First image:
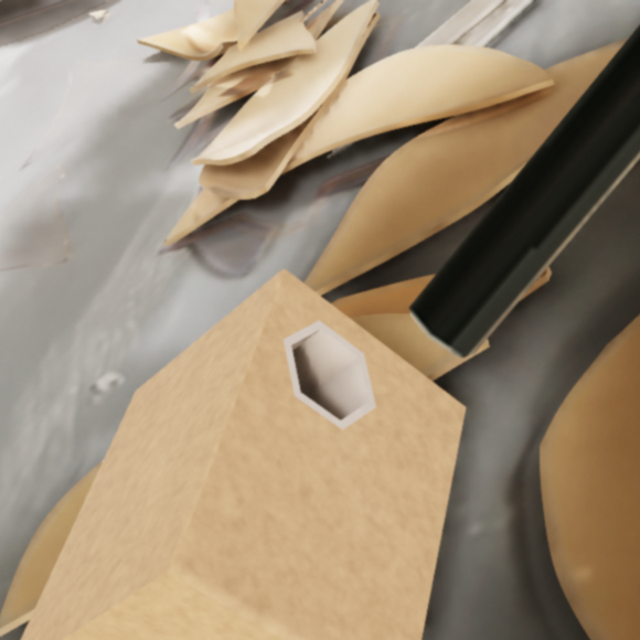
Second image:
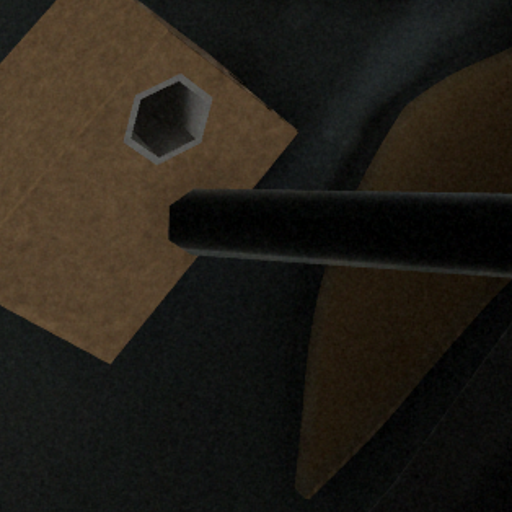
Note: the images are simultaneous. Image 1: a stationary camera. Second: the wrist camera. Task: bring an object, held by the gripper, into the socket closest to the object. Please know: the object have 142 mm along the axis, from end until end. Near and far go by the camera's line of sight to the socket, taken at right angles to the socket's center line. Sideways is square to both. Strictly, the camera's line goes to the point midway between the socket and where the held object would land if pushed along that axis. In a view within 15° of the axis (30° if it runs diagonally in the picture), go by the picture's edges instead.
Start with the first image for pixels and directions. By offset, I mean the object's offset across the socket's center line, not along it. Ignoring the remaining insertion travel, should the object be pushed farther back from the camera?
Yes.
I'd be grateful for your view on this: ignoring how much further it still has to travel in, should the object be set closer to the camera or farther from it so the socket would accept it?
farther
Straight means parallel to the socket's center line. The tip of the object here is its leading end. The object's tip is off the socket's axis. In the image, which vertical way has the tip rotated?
Down
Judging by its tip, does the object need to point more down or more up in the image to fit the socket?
up
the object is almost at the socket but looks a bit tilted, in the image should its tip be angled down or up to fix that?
its tip should be angled up.
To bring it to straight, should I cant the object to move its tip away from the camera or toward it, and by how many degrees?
Tip away from the camera, 20°
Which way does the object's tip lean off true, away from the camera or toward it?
Toward
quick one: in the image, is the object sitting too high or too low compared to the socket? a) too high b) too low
b
